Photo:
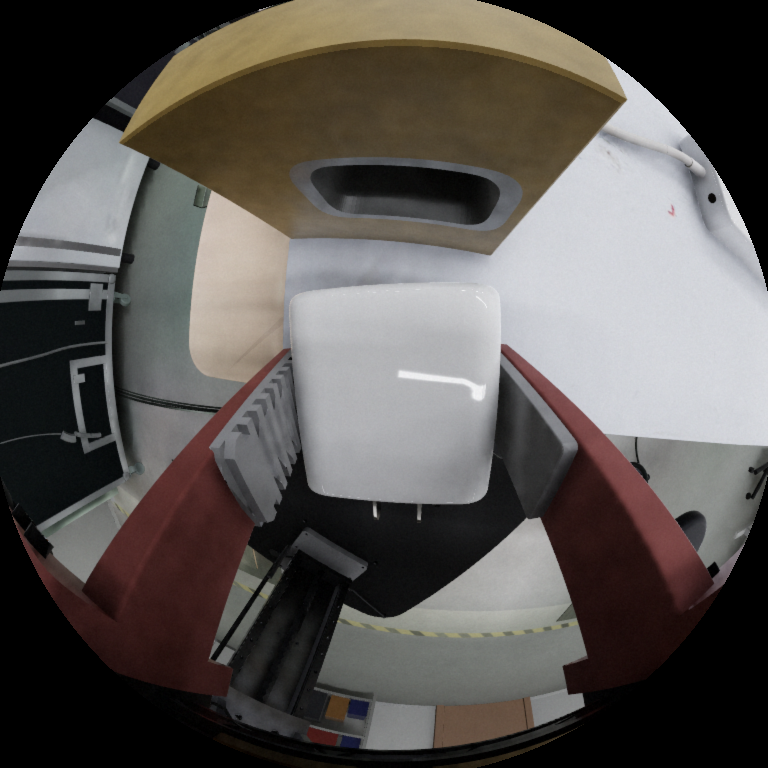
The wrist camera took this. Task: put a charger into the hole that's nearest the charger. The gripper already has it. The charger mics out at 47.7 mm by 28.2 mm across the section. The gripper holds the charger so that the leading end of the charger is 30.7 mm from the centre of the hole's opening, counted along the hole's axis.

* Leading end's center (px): [394, 290]
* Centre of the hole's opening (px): [404, 195]
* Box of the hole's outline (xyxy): [310, 164, 499, 224]
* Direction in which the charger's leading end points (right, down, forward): [-0.03, -0.98, -0.20]
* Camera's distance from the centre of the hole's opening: 8.5 cm
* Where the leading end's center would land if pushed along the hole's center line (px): [409, 182]

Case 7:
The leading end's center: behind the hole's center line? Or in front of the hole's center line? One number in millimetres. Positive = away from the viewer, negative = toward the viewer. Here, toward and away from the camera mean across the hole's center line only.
-8.3

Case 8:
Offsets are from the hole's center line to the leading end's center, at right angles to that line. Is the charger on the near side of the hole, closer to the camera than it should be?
Yes

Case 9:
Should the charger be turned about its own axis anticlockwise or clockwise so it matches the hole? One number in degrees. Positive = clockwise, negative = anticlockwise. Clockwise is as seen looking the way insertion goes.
+1

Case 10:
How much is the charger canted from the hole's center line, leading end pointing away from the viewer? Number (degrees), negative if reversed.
0

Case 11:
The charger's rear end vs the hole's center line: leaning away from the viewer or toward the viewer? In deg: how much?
0°

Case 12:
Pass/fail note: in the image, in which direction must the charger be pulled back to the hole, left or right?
Left

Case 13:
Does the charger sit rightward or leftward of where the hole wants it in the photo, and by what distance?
Rightward, 0.8 mm

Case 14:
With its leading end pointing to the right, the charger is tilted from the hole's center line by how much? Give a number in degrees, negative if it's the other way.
-10

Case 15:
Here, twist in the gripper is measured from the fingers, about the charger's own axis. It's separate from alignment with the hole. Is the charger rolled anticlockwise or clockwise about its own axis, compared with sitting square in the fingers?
Anticlockwise
